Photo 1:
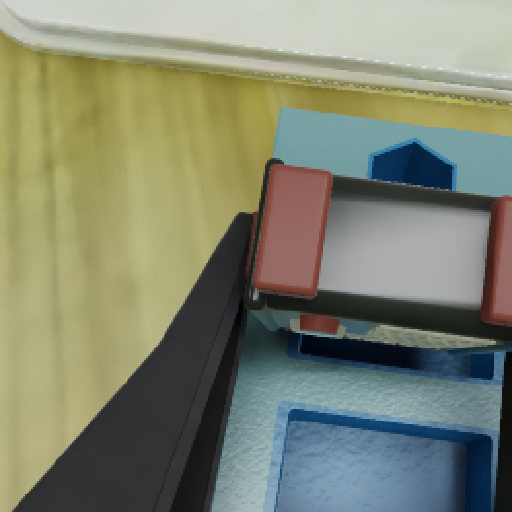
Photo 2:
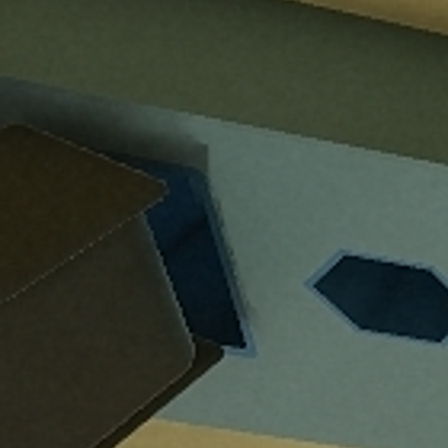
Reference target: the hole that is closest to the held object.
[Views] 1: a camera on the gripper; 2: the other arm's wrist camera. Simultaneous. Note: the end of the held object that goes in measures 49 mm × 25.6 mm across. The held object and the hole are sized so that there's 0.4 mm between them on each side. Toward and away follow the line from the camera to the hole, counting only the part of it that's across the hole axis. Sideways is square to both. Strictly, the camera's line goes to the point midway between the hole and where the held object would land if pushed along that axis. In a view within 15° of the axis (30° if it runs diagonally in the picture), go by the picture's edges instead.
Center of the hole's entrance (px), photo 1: (399, 317)
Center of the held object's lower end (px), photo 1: (367, 294)
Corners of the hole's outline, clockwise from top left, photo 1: (310, 257), (496, 282), (493, 380), (297, 353)
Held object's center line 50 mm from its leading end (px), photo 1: (396, 259)
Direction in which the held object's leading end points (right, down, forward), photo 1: [-0.01, 0.14, 0.99]
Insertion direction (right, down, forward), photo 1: [-0.03, 0.34, 0.94]
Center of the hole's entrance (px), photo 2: (136, 254)
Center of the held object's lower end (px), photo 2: (139, 239)
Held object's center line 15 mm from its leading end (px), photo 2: (18, 321)
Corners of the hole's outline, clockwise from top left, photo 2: (3, 141), (196, 178), (248, 349), (83, 323)
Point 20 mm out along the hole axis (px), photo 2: (5, 371)
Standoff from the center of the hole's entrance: 2.4 mm
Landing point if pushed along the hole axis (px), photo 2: (153, 227)
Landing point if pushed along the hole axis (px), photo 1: (366, 297)
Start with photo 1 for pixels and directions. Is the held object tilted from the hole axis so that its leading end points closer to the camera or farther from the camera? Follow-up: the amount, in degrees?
Farther, 11 degrees
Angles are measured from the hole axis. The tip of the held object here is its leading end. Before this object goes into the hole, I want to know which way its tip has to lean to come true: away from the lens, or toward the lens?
Toward the lens
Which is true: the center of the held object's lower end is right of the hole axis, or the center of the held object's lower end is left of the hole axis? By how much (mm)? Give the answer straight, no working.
Left, 9.8 mm
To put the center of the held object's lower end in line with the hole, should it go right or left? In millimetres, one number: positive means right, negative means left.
9.8
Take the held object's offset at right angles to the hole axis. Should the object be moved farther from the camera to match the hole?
No
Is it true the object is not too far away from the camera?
No
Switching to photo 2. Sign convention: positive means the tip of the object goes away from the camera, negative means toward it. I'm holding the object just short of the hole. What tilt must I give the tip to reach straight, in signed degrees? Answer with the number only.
7
